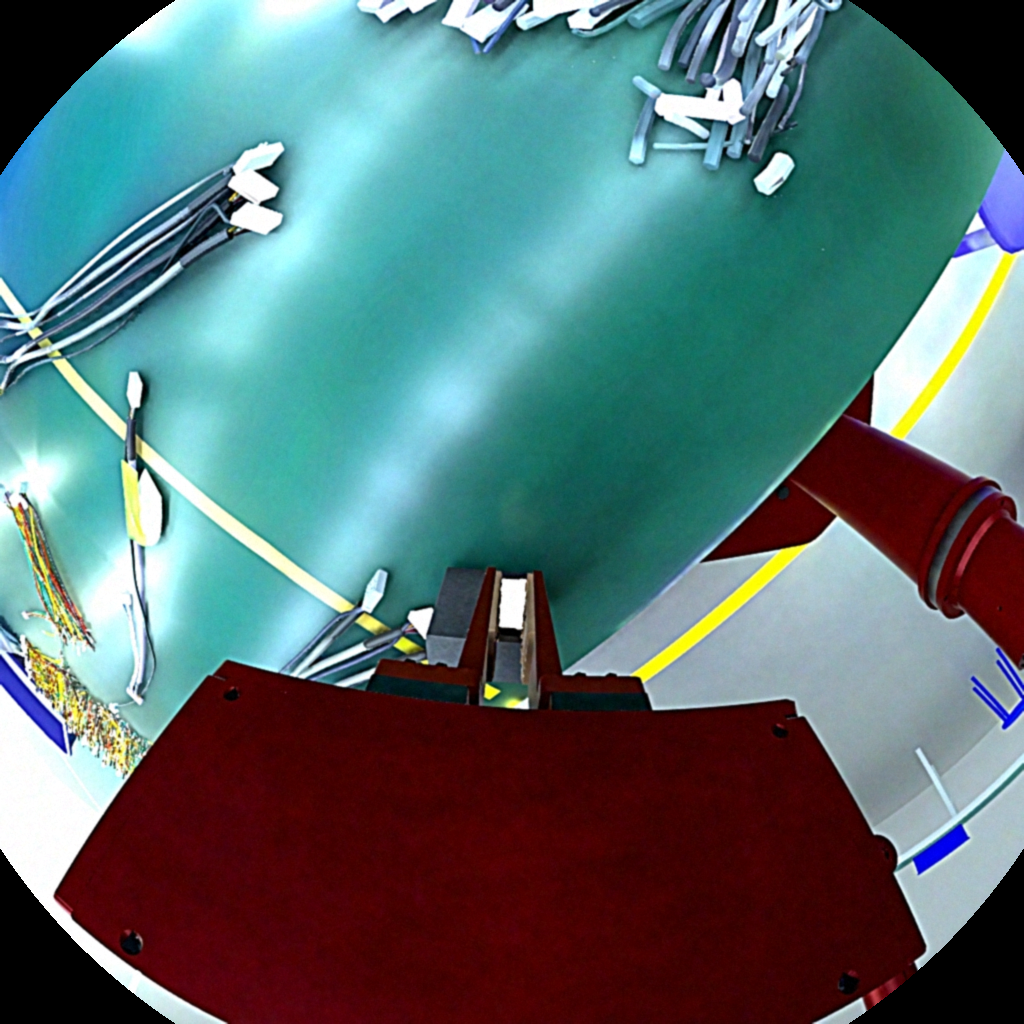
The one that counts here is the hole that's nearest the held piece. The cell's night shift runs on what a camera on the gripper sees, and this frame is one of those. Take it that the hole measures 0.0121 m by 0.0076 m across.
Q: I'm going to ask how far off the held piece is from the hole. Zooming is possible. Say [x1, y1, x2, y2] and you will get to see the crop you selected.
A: [460, 560, 560, 660]
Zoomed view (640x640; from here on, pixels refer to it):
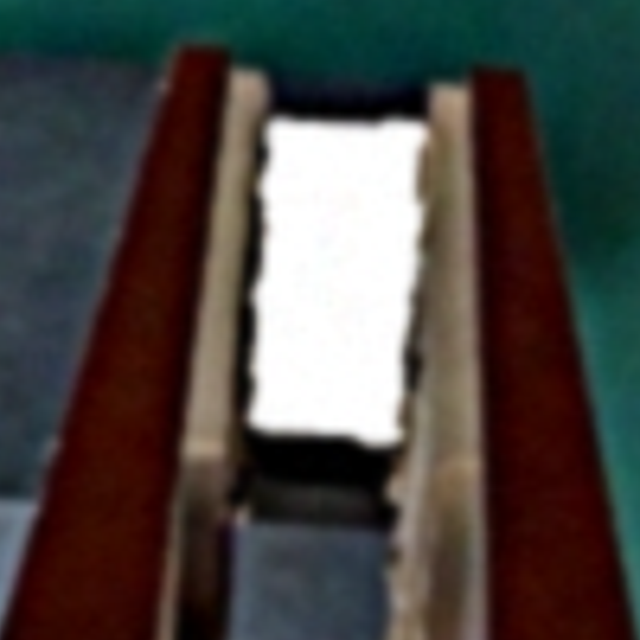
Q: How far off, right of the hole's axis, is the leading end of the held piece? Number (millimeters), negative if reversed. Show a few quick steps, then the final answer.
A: Leading end at [322, 415], hole at [353, 447]
Gap along the axis ≈ 0.7 mm
Pushed straight in, it lands at [321, 423]
Its miss has a component of 33.5 px left
Scale that way ≈ 15.87 px/mm
Offset = 33.5 / 15.87 = 2.1 mm
Final answer: -2.1
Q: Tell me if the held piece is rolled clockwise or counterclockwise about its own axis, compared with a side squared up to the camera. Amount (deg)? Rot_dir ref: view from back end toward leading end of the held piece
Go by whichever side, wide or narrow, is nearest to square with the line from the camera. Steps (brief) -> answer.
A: Across its leading end, its midline runs from [246, 410] to [396, 420]
Square to the camera, that would run from [247, 409] to [396, 421]
So it's rolled about 2° counterclockwise
Final answer: 2° counterclockwise
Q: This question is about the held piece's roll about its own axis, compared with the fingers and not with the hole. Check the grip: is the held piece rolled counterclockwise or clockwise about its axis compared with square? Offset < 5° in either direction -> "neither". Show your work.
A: Across its leading end, its midline runs from [246, 410] to [396, 420]
Square in the fingers, that would run from [247, 410] to [396, 421]
So it's rolled about 1° counterclockwise
Final answer: neither
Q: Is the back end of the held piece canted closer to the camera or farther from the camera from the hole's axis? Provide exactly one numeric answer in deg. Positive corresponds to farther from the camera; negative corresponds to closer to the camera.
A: 4
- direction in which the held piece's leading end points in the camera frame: [-0.07, 0.93, 0.36]
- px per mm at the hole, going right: 16.0
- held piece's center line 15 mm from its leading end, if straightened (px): [336, 228]
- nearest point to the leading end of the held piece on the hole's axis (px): [353, 439]
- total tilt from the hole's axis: 4°
